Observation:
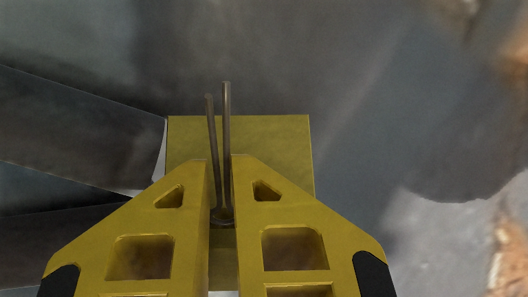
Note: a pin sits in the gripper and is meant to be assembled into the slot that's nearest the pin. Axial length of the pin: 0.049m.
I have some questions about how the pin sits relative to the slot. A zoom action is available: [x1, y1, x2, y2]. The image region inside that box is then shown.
[150, 157, 290, 297]
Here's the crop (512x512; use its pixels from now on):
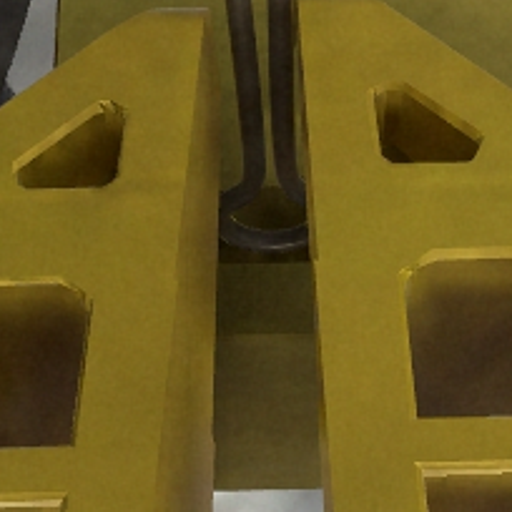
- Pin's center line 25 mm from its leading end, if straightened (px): (265, 79)

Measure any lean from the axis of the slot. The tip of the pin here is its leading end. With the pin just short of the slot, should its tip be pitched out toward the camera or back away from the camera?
Back away from the camera

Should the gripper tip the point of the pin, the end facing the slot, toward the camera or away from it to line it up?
Away from it
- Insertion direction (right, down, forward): [-0.03, 0.49, 0.87]
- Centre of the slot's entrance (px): (296, 222)

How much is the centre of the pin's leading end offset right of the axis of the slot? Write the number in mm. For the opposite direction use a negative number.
-2

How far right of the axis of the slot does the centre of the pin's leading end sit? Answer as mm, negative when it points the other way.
-2

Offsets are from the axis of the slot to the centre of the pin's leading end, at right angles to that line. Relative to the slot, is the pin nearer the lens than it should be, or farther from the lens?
Nearer

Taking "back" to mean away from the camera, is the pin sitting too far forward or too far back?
too far forward
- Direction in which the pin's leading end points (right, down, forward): [-0.02, 0.60, 0.80]
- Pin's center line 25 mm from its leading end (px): (260, 27)
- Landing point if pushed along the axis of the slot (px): (276, 263)
